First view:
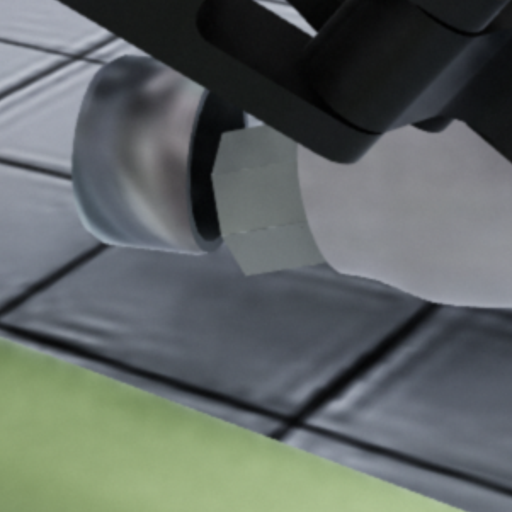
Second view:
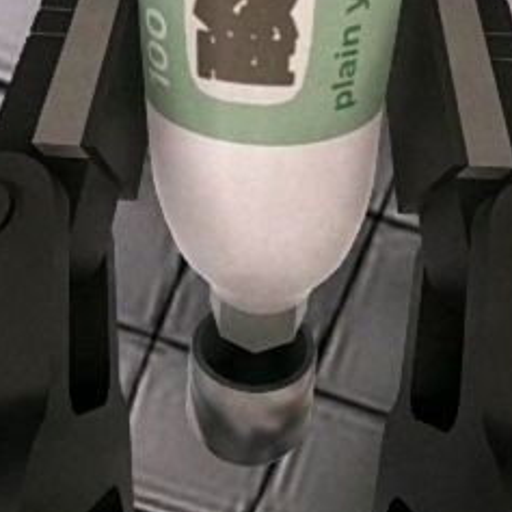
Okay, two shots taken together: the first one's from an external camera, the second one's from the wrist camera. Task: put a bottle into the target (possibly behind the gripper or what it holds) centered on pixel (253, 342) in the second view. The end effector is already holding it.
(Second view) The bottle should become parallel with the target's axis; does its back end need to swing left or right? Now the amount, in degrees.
right, 0.5 deg
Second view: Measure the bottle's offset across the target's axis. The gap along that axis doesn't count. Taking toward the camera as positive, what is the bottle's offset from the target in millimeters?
-6 mm
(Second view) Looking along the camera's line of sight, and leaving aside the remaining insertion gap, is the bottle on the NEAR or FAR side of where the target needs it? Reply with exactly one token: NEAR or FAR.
FAR
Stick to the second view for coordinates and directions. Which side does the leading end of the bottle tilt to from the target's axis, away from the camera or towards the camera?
away
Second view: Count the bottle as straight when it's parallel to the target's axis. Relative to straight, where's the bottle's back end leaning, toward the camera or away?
It's leaning toward the camera.
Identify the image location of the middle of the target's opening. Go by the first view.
(217, 159)
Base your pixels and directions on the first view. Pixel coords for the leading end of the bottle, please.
(245, 203)
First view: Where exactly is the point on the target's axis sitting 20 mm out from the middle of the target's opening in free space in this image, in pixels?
(366, 174)
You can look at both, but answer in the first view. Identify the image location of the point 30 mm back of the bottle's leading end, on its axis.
(462, 163)
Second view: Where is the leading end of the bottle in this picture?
(258, 306)
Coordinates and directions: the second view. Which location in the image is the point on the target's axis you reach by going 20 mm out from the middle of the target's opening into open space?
(259, 248)
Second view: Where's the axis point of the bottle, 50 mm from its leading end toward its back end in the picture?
(268, 98)
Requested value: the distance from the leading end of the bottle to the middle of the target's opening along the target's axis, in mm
4 mm
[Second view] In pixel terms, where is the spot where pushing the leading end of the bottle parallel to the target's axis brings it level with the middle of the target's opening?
(257, 322)
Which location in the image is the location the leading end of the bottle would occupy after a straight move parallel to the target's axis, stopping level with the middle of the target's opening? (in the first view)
(217, 200)
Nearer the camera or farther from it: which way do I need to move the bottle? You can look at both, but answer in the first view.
Nearer the camera.
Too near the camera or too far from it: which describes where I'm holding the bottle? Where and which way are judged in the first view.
Too far from it.
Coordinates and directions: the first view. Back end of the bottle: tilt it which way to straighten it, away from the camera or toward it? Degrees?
Away from the camera, 6.9°
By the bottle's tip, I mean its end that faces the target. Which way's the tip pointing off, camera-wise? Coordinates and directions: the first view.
Away from the camera.
